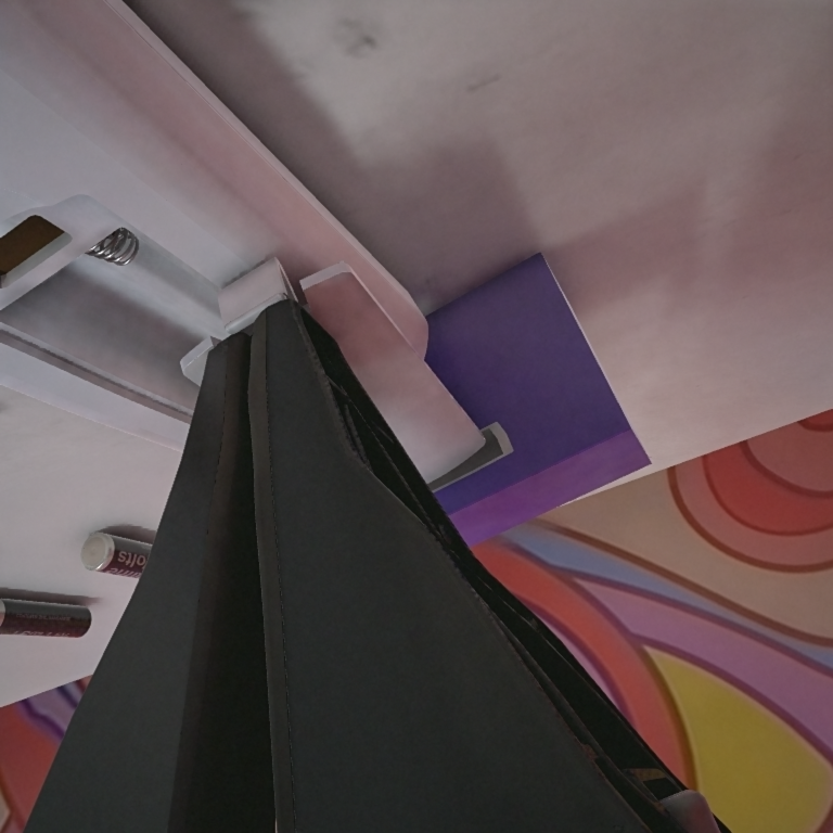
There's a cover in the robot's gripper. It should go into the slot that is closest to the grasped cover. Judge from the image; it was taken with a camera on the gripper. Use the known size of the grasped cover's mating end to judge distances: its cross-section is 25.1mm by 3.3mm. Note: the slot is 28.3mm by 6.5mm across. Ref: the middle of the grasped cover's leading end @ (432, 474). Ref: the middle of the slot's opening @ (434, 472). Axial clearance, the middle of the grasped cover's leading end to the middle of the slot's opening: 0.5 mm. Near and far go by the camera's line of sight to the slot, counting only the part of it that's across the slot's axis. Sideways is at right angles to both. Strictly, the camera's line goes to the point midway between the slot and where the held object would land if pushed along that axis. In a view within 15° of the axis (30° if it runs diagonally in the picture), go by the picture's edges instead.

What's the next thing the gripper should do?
Tilt the cover's rear end 6° down in the image, pivoting on its leading end. Turn it 5° clockwise, as seen from its rear end. Then push it straight in.
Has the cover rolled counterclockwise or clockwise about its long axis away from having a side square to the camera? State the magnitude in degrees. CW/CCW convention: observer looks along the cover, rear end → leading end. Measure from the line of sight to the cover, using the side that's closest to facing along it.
21° clockwise
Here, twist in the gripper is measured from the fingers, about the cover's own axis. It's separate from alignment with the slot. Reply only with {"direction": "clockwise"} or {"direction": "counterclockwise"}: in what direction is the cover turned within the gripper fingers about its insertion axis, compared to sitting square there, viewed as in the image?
{"direction": "counterclockwise"}
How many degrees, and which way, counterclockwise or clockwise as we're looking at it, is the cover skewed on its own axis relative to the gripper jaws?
2 degrees counterclockwise
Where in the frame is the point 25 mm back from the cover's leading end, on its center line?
(379, 425)
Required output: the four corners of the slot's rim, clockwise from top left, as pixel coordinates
(368, 488), (492, 426), (504, 455), (377, 517)
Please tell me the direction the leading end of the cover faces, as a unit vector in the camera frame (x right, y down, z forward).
[0.37, 0.39, 0.84]
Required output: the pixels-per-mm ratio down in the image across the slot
5.1
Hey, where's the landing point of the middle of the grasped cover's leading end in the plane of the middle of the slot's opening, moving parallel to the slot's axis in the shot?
(433, 475)
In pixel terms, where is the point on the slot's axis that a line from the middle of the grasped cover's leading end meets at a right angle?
(433, 472)
